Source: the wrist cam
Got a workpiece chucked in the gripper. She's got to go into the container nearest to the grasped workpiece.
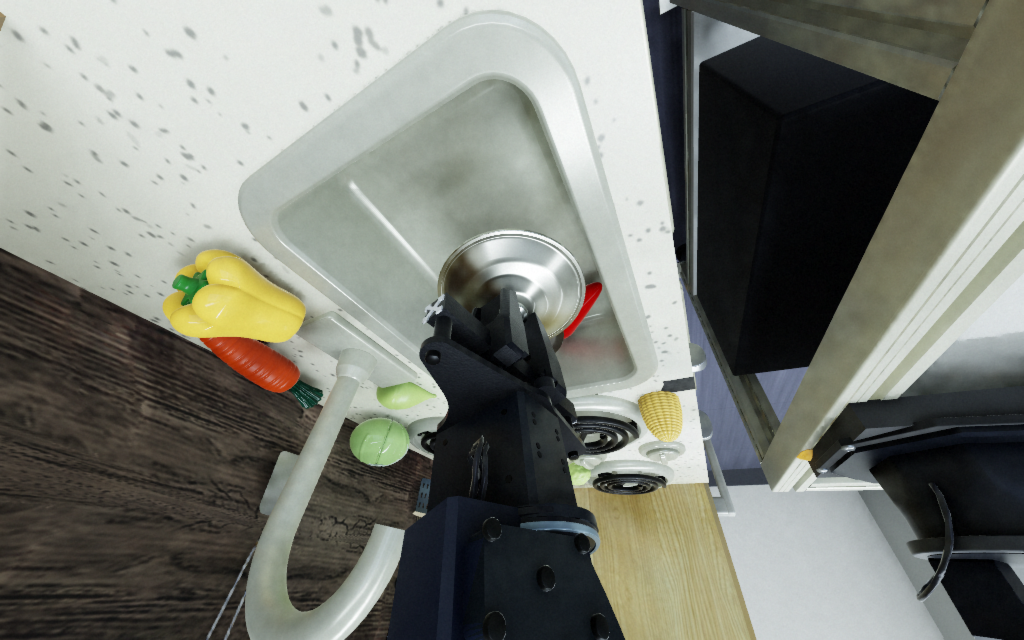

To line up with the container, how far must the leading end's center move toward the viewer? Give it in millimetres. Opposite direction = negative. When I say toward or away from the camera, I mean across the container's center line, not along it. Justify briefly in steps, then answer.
Leading end at (511, 296), container at (490, 317)
Gap along the axis ≈ 6.1 mm
Pushed straight in, it lands at (512, 289)
Its miss has a component of 30.8 px toward the viewer
Scale that way ≈ 1.04 px/mm
Offset = 30.8 / 1.04 = 29.6 mm
Answer: -29.6
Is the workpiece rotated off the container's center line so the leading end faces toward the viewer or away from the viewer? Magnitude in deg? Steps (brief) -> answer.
If it were straight, the workpiece would be seen about 45° from end-on
It's seen about 38° from end-on
Its back end leans 45 - 38 = 7° toward the viewer, so its leading end points away from the viewer
Answer: 7 degrees away
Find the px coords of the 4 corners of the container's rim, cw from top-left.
(255, 222), (517, 50), (641, 378), (481, 405)
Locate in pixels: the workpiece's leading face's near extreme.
(521, 228)
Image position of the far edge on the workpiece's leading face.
(504, 345)
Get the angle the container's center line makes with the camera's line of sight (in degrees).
50
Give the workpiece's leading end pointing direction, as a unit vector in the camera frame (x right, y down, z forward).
[0.00, -0.68, 0.73]
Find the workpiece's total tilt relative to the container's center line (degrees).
8
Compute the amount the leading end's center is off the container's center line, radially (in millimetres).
31.9
